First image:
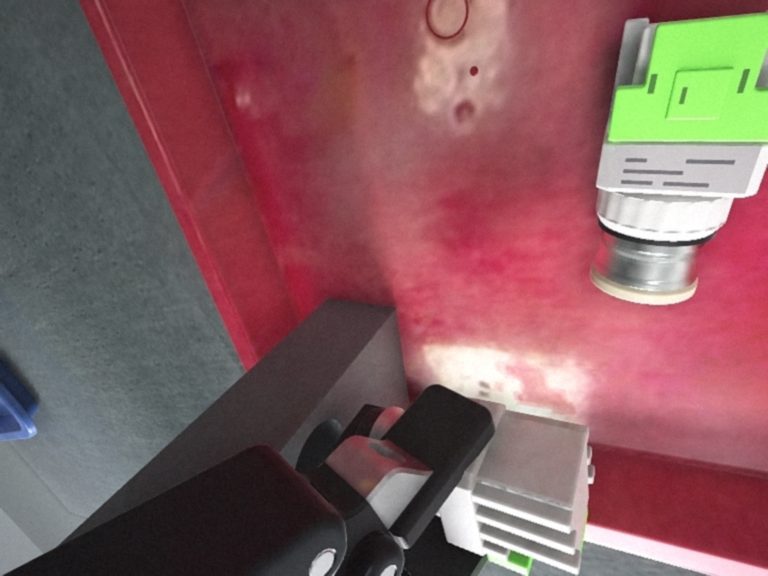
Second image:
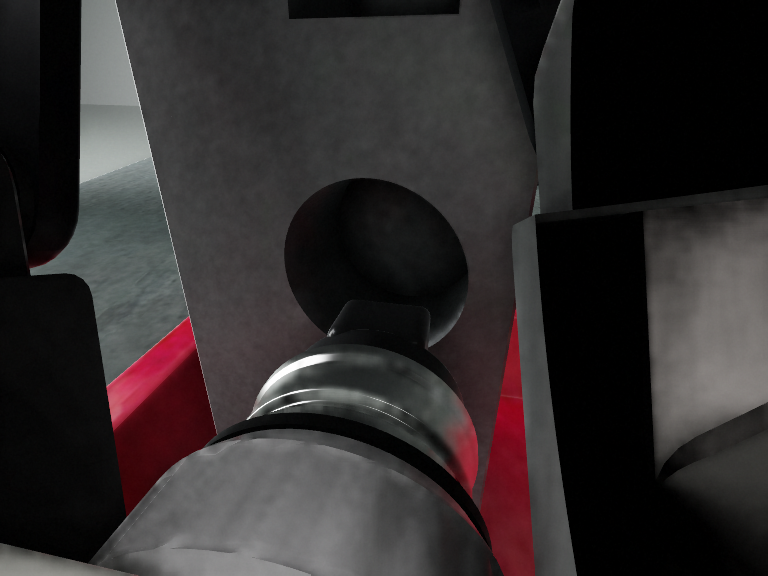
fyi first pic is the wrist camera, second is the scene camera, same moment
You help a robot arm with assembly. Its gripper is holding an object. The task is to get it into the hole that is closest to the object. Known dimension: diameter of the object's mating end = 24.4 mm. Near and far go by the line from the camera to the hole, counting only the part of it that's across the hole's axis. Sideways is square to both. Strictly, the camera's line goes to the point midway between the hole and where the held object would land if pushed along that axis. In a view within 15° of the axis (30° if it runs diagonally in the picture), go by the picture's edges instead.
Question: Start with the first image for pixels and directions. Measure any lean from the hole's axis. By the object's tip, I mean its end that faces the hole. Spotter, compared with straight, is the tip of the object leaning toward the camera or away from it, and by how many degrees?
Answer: Away from the camera, 7.2°
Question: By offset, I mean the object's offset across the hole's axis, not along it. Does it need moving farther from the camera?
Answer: No.
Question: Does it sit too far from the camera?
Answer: Yes.
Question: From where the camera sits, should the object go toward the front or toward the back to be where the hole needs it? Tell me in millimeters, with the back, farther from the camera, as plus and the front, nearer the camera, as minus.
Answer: -1.7 mm
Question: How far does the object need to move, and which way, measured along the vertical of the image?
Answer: 11.2 mm toward the bottom
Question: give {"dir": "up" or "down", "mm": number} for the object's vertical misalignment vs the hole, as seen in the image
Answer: {"dir": "up", "mm": 11.2}
